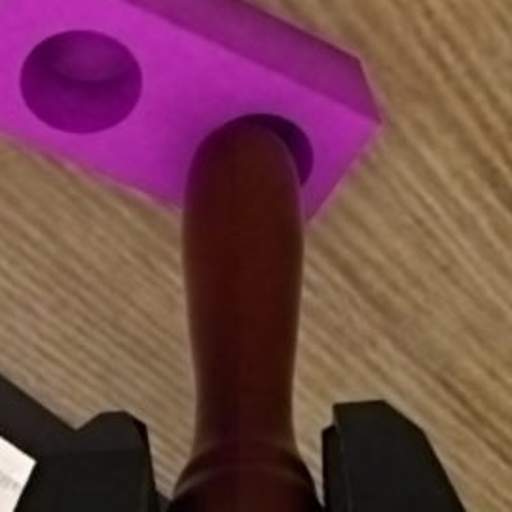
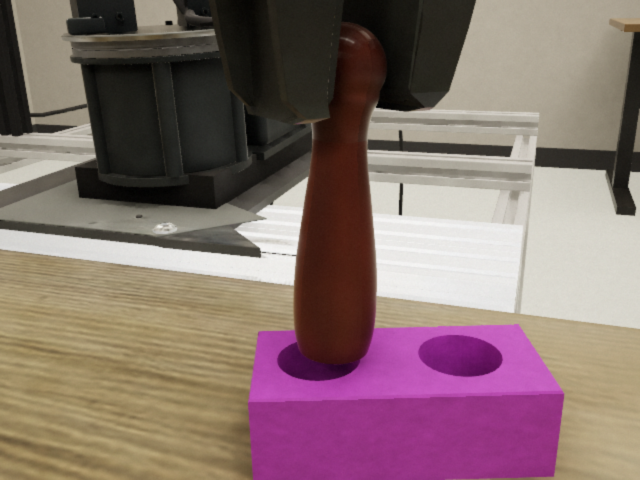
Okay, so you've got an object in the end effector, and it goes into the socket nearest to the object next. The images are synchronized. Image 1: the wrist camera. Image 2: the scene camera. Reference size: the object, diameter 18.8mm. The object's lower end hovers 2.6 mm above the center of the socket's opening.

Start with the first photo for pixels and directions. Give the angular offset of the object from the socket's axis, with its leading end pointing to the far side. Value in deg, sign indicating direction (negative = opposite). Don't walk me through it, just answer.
0

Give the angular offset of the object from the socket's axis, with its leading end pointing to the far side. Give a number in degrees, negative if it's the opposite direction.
0

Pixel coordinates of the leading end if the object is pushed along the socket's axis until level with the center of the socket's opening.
[240, 152]

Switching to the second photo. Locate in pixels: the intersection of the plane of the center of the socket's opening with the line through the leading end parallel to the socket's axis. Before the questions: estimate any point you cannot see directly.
[333, 358]

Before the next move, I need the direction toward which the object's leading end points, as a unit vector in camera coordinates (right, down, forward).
[-0.02, 0.95, 0.30]

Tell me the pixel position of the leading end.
[333, 348]

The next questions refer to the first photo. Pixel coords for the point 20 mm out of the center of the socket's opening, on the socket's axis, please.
[267, 244]

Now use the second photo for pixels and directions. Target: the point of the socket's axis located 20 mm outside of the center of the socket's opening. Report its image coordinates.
[317, 279]

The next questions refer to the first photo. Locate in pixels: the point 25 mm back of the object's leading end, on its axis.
[242, 273]

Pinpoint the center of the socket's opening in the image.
[257, 162]

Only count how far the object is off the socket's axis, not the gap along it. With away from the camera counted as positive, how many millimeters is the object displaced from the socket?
-2.3 mm

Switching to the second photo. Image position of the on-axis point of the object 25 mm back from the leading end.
[336, 246]

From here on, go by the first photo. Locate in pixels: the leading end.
[241, 162]

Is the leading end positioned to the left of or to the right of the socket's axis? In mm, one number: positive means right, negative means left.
-2.6

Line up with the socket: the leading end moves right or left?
Right

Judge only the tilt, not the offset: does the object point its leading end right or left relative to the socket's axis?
Right

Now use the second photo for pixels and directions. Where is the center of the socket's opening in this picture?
[318, 358]

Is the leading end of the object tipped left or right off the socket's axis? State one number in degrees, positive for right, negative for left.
-2

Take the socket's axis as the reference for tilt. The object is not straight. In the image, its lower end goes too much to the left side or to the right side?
left

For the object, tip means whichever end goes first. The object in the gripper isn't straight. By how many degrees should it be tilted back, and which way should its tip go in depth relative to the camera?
2°, tip away from the camera
